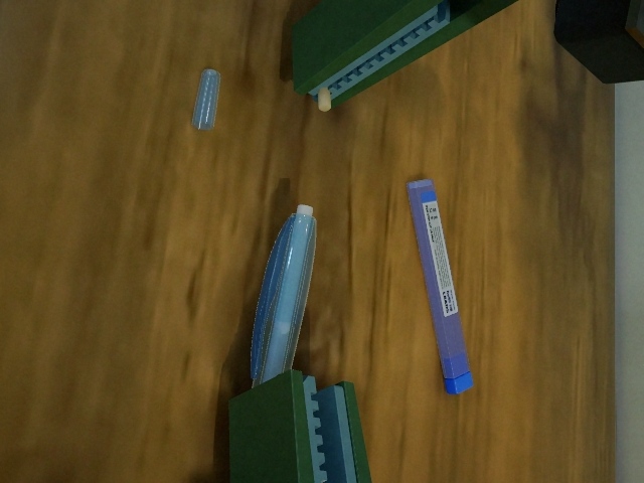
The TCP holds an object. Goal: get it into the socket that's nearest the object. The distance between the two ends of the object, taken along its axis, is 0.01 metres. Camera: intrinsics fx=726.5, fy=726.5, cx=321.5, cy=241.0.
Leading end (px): (324, 108)
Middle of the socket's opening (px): (305, 207)
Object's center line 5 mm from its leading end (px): (324, 93)
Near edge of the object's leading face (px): (325, 104)
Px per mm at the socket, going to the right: 3.7
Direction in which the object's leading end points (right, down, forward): [0.05, 0.90, -0.43]
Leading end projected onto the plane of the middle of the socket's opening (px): (305, 208)
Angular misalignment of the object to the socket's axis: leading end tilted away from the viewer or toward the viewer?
Toward
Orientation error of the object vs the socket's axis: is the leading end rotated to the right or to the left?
Right
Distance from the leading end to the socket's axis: 1.2 mm
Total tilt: 18.8 deg
